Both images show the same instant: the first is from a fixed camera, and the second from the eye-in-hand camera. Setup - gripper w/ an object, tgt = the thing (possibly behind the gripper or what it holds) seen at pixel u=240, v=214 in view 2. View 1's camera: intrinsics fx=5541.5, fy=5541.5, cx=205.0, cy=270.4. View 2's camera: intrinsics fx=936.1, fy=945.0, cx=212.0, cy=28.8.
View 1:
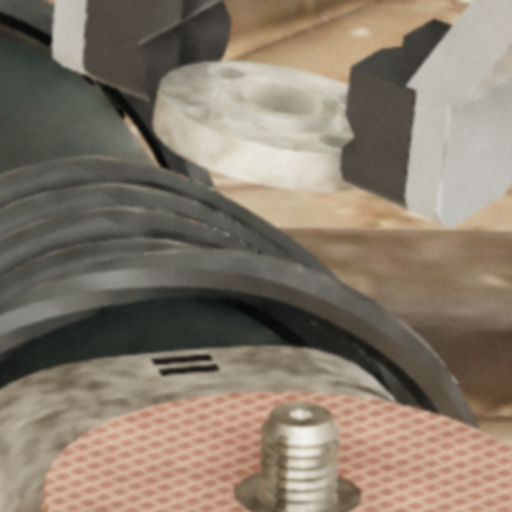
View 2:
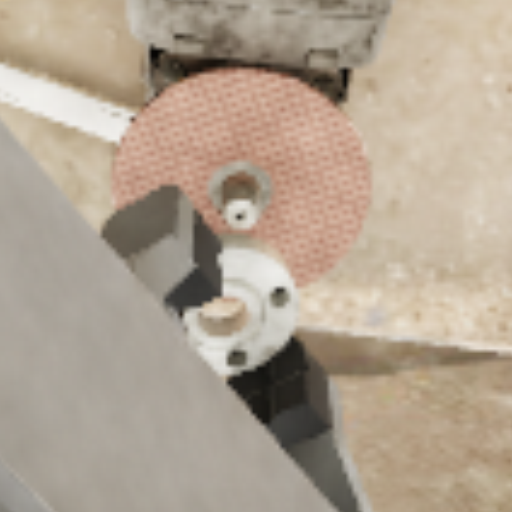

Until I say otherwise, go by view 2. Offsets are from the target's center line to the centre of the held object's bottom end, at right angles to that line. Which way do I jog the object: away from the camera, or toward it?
away

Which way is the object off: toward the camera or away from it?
Toward the camera, 2 mm.

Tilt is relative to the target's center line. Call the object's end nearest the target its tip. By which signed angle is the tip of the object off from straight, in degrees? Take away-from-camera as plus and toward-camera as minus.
-1.9°

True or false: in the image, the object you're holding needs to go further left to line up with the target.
False

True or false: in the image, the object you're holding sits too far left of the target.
True

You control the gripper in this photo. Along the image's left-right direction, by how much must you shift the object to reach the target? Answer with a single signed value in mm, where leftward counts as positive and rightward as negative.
-4 mm

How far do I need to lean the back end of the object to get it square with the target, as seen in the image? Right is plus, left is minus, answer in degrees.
-8.4°

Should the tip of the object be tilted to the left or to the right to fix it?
The tip should be tilted to the right.
